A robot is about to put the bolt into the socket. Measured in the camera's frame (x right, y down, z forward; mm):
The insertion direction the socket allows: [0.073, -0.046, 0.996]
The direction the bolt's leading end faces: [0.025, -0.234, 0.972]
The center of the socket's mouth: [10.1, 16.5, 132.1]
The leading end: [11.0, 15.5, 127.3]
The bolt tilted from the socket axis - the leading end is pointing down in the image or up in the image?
Up
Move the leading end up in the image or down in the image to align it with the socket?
Down
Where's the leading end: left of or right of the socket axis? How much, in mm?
Right, 1.3 mm
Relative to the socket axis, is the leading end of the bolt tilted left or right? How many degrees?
Left, 3°
